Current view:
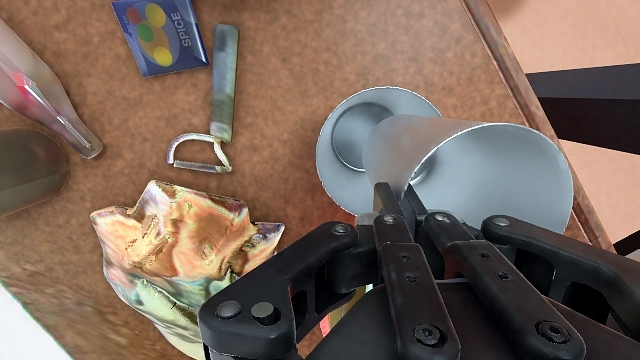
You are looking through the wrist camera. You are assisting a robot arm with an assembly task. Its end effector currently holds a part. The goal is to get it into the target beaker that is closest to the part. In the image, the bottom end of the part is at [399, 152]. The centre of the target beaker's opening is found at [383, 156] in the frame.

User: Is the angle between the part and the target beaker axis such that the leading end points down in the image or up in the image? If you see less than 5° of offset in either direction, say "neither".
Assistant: neither
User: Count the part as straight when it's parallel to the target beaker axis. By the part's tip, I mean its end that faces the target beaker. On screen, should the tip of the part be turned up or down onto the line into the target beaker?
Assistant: down
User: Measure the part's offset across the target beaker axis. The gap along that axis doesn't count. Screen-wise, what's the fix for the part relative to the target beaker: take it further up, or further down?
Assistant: Take it further down on the screen.
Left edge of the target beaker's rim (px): [316, 156]
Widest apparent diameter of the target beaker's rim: 136 px
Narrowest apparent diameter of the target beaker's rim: 129 px
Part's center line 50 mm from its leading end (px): [424, 171]
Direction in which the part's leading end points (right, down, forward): [-0.11, -0.30, 0.95]
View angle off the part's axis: 23°
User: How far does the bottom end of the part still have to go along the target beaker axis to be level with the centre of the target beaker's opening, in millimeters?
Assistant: Can't tell exactly when looking along the axis: probably 12 to 43 mm. A side view would help.
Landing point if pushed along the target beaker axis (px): [392, 147]
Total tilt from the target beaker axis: 8°
